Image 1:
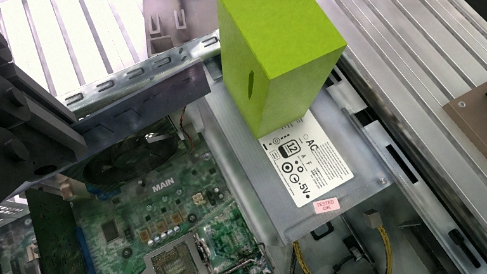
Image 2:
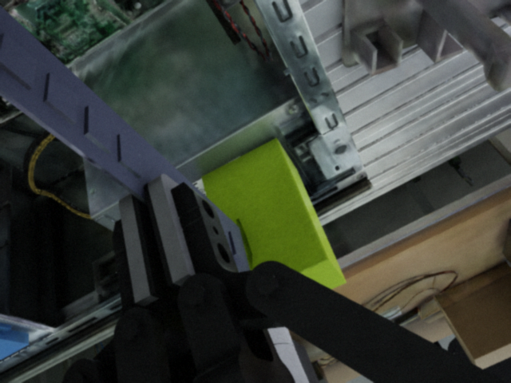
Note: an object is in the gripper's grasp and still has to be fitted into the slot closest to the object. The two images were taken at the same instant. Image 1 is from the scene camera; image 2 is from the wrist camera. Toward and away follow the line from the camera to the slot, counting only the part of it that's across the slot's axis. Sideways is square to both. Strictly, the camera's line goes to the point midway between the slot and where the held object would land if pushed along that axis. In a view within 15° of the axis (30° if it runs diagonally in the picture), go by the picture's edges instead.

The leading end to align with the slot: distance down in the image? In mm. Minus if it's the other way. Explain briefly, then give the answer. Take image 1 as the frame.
Leading end at [206, 77], slot at [250, 86]
Gap along the axis ≈ 20.6 mm
Pushed straight in, it lands at [247, 59]
Its miss has a component of 25.8 px up in the image
Scale that way ≈ 2.12 px/mm
Offset = 25.8 / 2.12 = 12.2 mm
=> 12.2
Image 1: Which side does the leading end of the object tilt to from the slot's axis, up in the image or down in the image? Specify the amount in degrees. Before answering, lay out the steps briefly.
Leading end at [206, 77]
50 mm back along its center line: [101, 131]
If it were straight, that would be at [95, 125]
The difference has a component of 7.4 px down in the image
At about 2.47 px/mm, that's 7.4 / 2.47 = 3.0 mm
Its back end leans asin(3.0 / 50) = 3° that way, so its leading end points up in the image
=> Up, 3 degrees
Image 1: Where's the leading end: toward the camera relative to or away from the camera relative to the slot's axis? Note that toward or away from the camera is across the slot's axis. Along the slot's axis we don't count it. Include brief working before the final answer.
Image 1: leading end at [206, 77], slot at [250, 86]
Image 2: leading end at [244, 254], slot at [244, 243]
Let g be the gap along the axis, d the offset away from image 1's camera, and s the offset downward in image 1
s ≈ -12.1 mm
In image 1 it looks 16.3 mm out along the axis: 0.96 g + 0.26 d + 0.01 s = 16.3
In image 2 it looks 3.6 mm across the axis (down is positive): -0.82 d + 0.58 s = 3.6
Solving: g = 20.6 mm, d = -12.9 mm
=> Toward
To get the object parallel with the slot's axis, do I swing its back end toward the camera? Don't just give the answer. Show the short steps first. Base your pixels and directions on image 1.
Leading end at [206, 77]
50 mm back along its center line: [101, 131]
If it were straight, that would be at [95, 125]
The difference has a component of 1.9 px away from the camera
At about 0.65 px/mm, that's 1.9 / 0.65 = 2.9 mm
Its back end leans asin(2.9 / 50) = 3° that way, so its leading end points toward the camera
=> Yes
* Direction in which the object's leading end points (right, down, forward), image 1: [0.87, -0.48, 0.10]
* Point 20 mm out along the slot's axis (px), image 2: [227, 228]
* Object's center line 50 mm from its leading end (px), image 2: [183, 201]
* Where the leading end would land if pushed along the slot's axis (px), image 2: [262, 268]
